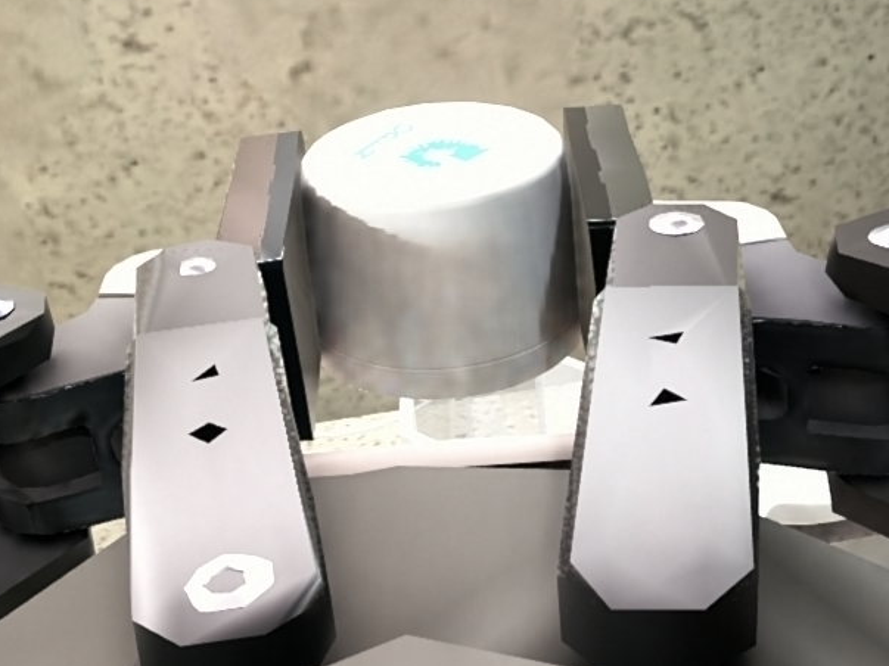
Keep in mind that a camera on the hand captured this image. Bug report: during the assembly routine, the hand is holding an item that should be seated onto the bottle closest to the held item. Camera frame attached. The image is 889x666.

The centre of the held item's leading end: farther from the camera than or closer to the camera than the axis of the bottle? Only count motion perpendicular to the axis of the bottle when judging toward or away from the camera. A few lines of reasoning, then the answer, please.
Bottom at (449, 329), bottle at (504, 401)
Gap along the axis ≈ 9.7 mm
Pushed straight on, it lands at (456, 398)
Its miss has a component of 7.6 px farther from the camera
Scale that way ≈ 4.28 px/mm
Offset = 7.6 / 4.28 = 1.8 mm
Answer: farther
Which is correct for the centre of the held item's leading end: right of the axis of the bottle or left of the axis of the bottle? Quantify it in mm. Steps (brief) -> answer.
Bottom at (449, 329), bottle at (504, 401)
Gap along the axis ≈ 9.7 mm
Pushed straight on, it lands at (456, 398)
Its miss has a component of 47.8 px left
Scale that way ≈ 8.26 px/mm
Offset = 47.8 / 8.26 = 5.8 mm
Answer: 5.8 mm left
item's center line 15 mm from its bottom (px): (437, 214)
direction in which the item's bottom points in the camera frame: [0.10, 0.87, 0.48]
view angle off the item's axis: 61°
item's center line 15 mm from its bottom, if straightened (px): (437, 214)
